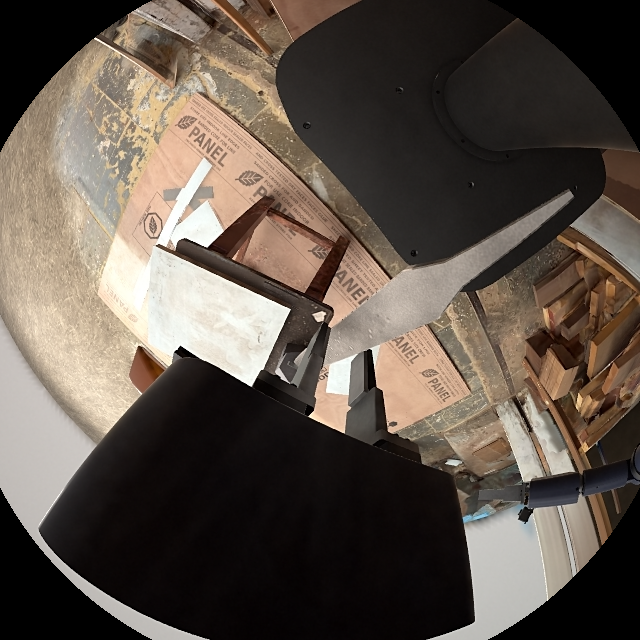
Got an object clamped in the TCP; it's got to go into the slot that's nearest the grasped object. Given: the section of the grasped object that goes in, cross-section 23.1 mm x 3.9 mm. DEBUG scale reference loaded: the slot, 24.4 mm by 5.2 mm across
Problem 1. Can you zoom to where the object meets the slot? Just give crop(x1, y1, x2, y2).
crop(240, 320, 340, 420)
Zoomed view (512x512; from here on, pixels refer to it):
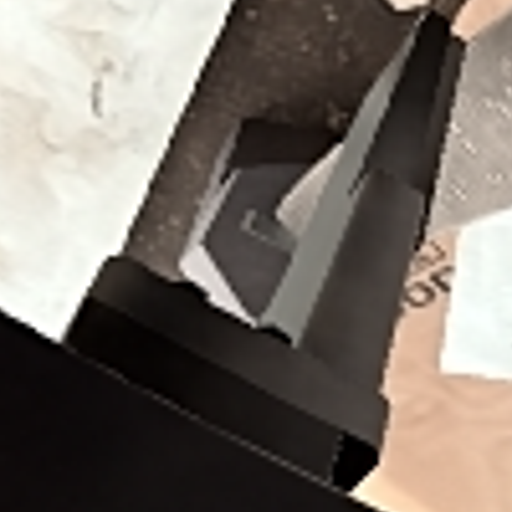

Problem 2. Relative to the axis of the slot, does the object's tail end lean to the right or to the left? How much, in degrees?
left, 0.3°

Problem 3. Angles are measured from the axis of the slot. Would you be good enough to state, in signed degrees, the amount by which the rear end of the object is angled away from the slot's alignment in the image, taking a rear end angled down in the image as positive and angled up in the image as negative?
+1.8°

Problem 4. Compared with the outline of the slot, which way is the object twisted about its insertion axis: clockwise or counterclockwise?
It's twisted clockwise.

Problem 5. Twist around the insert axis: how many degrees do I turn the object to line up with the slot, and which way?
25.1°, counterclockwise

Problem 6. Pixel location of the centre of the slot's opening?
[289, 241]

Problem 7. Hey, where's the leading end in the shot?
[299, 238]

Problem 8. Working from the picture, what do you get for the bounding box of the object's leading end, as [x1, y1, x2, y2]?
[273, 206, 325, 269]

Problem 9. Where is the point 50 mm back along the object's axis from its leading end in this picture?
[342, 212]

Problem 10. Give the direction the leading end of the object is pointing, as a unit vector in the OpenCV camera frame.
[-0.29, 0.30, 0.91]

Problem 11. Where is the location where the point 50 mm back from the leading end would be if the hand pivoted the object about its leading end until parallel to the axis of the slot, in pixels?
[343, 206]

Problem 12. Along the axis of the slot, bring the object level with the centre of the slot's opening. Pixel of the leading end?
[291, 243]
